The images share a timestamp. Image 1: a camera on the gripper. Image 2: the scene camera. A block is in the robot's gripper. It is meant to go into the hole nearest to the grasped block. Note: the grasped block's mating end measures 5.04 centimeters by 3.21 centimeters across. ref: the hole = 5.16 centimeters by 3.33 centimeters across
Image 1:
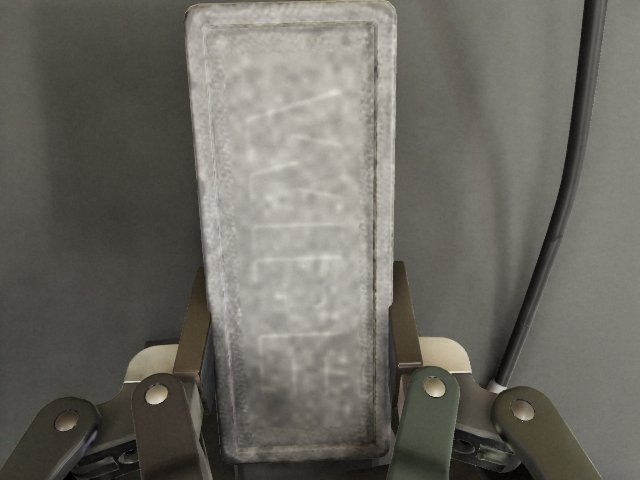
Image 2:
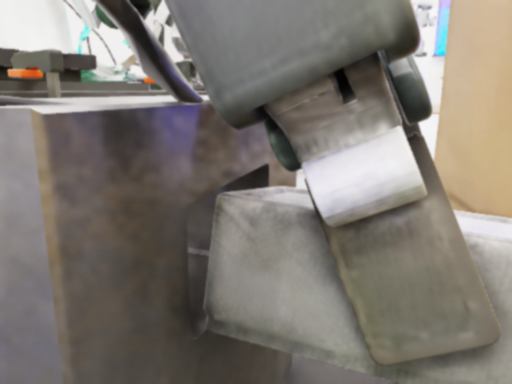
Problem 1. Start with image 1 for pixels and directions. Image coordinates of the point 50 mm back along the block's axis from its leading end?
(300,286)
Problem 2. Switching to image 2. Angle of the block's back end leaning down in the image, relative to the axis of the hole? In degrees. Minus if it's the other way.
3
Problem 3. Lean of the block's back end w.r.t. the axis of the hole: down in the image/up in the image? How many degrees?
Down, 3°
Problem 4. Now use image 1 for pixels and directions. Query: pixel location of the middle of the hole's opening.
(314,438)
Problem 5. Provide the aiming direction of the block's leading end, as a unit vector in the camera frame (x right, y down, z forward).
[0.03, 0.96, 0.26]
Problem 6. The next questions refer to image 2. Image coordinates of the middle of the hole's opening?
(236,238)
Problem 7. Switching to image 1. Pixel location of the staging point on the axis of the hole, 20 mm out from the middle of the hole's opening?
(313,385)
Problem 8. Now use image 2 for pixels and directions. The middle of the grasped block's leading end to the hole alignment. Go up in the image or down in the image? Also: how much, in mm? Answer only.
Up, 1.0 mm
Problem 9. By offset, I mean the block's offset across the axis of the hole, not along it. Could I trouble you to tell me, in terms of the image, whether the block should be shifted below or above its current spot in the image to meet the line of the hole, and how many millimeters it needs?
Above, 1.0 mm
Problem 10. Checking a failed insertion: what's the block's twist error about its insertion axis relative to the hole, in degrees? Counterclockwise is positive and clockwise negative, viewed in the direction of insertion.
-11°
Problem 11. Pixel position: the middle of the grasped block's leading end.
(244,243)
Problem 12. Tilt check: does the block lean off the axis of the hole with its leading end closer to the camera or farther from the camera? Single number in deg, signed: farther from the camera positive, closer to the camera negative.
-1
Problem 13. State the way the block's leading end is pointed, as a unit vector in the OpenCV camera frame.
[-0.93, -0.14, 0.33]
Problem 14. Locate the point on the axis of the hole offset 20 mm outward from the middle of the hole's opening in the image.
(309,248)
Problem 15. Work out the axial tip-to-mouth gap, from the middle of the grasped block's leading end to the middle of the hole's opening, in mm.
1.4 mm
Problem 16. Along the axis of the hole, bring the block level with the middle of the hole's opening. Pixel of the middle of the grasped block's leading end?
(239,242)
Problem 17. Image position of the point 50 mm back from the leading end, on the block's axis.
(441,282)
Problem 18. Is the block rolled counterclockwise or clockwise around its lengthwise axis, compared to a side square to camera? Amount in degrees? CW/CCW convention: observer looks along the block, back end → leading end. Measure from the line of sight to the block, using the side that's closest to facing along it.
Counterclockwise, 12°
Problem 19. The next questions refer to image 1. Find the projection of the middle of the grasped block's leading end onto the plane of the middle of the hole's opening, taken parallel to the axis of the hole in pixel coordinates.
(306,435)
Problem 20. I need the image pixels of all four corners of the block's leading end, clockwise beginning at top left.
(238,406), (375,402), (388,461), (224,467)
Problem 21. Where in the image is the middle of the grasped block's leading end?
(306,431)
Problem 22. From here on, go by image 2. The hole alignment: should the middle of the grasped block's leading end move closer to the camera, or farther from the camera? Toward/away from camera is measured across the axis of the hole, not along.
Closer
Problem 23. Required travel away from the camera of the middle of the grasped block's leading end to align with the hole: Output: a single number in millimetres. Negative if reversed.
-2.7
